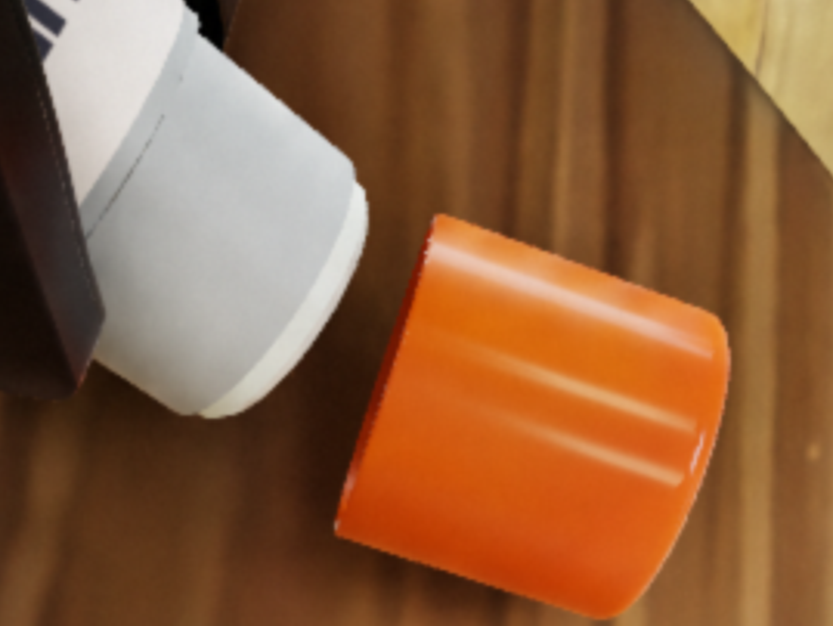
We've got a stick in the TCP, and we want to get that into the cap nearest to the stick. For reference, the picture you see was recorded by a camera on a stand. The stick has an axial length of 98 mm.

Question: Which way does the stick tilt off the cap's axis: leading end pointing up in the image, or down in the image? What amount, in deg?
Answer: down, 16°

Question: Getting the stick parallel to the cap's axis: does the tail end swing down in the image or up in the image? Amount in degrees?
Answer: down, 16°

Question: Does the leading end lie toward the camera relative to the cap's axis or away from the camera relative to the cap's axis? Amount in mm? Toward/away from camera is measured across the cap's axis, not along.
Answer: Hard to tell from this view: probably between 4 mm toward and 24 mm away. I'd look again from closer, or from another side.

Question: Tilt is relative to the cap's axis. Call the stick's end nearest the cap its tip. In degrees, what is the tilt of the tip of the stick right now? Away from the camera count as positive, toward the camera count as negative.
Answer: +21°
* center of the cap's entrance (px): [383, 378]
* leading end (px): [287, 308]
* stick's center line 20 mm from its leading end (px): [78, 153]
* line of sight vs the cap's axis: 88°
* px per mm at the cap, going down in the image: 12.4
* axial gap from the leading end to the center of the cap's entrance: 9 mm
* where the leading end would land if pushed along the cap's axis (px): [393, 344]
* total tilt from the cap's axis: 26°
